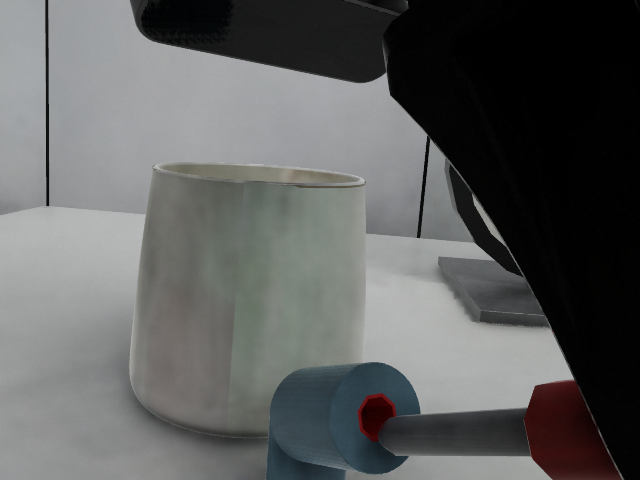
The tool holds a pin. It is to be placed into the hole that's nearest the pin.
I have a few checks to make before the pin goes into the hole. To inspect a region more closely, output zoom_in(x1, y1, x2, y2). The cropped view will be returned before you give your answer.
zoom_in(320, 280, 520, 480)
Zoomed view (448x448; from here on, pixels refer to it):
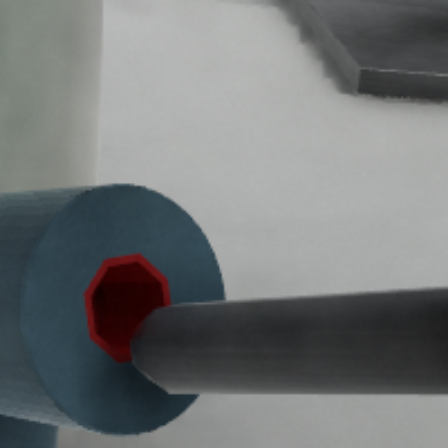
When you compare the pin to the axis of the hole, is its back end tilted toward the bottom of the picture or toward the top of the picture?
up
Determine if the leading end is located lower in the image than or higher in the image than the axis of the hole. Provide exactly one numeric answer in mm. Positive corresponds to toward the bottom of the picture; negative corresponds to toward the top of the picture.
3.9
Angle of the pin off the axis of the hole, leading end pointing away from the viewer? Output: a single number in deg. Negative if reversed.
-7
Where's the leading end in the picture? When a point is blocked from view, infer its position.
(147, 348)
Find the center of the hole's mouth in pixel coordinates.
(129, 307)
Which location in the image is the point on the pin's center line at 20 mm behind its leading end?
(295, 344)
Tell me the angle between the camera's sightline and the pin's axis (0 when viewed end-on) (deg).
41 degrees
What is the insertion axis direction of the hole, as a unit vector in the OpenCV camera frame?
[-0.48, 0.21, 0.86]
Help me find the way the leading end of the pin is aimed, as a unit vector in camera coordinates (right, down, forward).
[-0.58, 0.25, 0.77]
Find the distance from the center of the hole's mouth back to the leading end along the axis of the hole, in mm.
4.1 mm
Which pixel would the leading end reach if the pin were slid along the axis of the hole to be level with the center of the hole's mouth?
(125, 346)
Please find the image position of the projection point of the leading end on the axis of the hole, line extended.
(151, 308)
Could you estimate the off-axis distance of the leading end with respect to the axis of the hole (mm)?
3.9 mm
